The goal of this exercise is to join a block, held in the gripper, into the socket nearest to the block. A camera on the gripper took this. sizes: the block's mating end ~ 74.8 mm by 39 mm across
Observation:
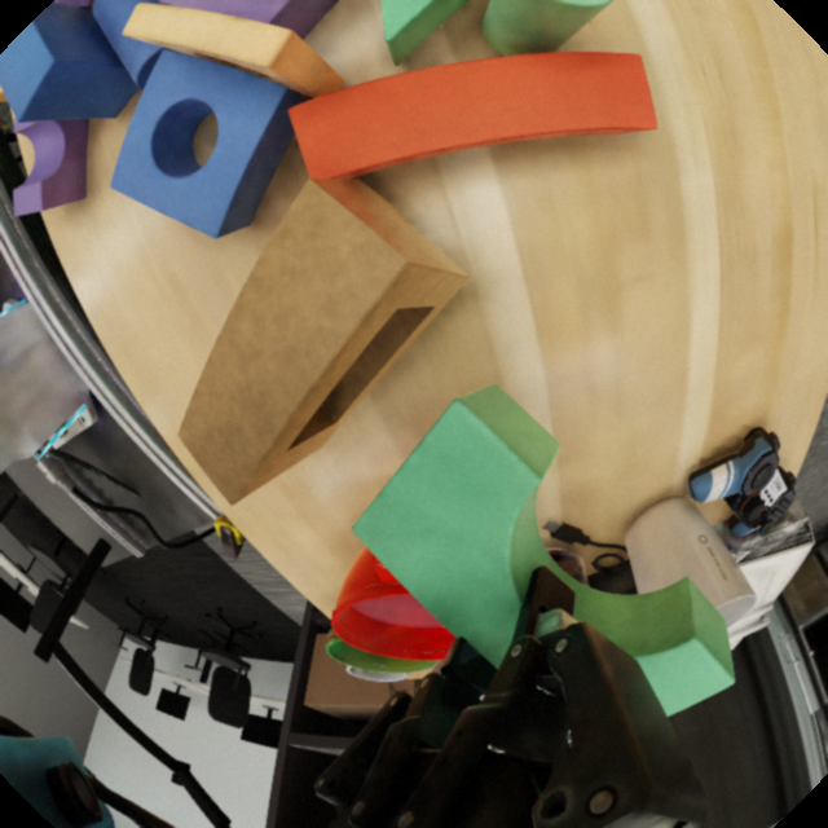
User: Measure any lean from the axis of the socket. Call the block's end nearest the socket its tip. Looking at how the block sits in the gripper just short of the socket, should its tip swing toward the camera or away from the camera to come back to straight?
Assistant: Its tip should swing 12° toward the camera.

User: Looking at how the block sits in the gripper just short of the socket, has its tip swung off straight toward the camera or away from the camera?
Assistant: Its tip has swung 12° away from the camera.

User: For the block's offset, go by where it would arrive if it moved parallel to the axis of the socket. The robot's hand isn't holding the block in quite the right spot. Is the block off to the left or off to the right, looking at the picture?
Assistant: It's off to the left.

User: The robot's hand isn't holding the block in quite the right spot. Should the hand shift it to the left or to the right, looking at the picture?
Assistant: It should shift it to the right.

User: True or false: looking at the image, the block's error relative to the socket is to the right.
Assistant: False
